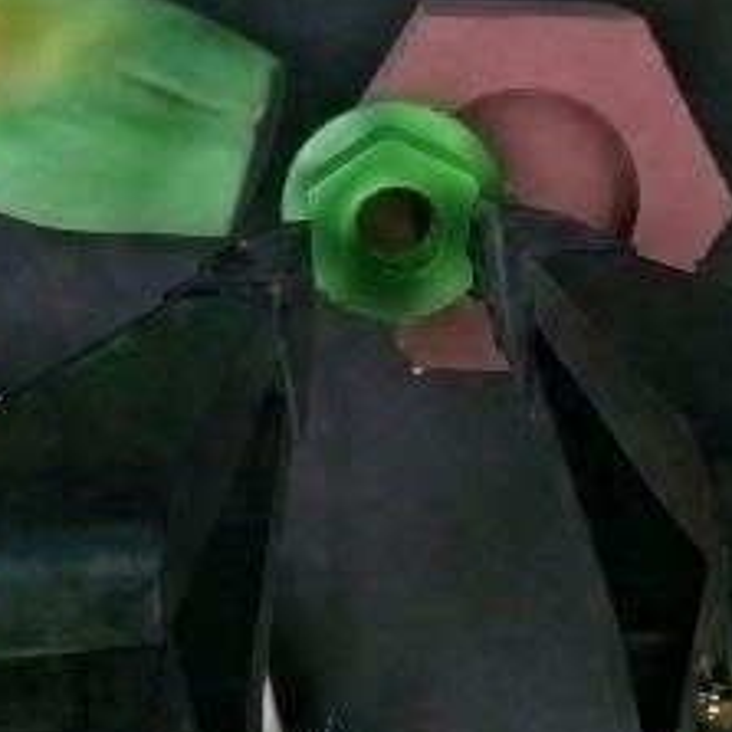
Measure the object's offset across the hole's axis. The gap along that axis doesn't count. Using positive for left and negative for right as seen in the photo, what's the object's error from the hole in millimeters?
+19 mm
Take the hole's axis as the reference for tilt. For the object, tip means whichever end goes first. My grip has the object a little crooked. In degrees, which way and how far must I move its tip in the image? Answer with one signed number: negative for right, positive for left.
-3°
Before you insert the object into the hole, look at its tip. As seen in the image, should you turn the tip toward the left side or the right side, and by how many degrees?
The right side, 3 degrees
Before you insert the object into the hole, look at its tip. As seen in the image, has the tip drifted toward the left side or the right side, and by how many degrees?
The left side, 3 degrees
